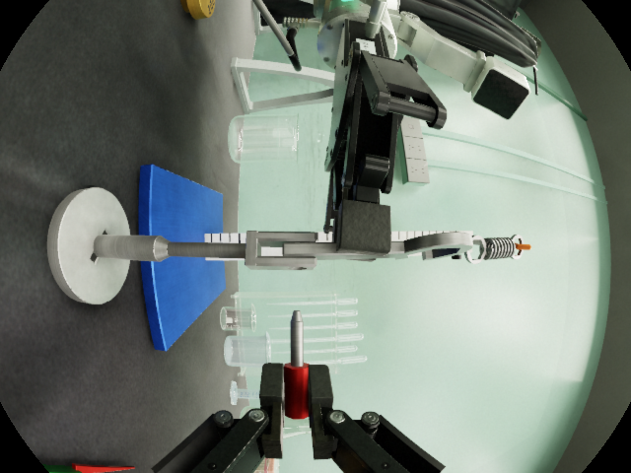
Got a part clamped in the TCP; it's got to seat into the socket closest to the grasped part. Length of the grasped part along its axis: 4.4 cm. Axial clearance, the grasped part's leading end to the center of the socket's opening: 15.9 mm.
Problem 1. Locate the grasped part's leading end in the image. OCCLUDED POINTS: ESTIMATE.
[296, 310]

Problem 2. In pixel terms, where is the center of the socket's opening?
[297, 268]

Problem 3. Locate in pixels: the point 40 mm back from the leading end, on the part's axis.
[297, 406]

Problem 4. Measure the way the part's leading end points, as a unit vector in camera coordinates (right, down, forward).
[0.00, -0.97, 0.25]

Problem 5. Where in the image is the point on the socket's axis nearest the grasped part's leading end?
[297, 310]

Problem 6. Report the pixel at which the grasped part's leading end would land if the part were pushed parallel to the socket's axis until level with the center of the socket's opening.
[296, 269]
